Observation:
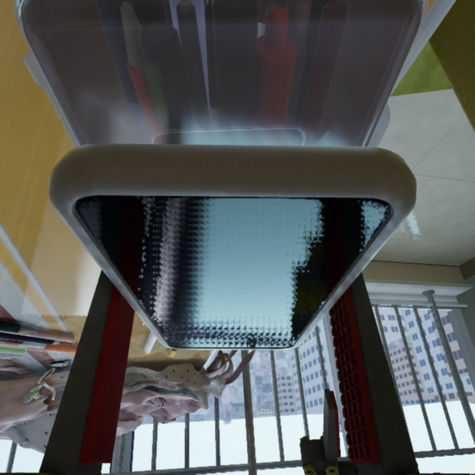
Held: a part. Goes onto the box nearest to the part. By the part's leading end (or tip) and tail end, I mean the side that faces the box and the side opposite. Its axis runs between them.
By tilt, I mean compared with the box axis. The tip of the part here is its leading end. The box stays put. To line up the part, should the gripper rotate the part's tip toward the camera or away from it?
Rotate the tip 2° away from the camera.
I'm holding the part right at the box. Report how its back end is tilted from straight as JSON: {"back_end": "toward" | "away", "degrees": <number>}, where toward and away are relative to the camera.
{"back_end": "away", "degrees": 2}
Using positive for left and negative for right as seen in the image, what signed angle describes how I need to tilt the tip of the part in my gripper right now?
3°
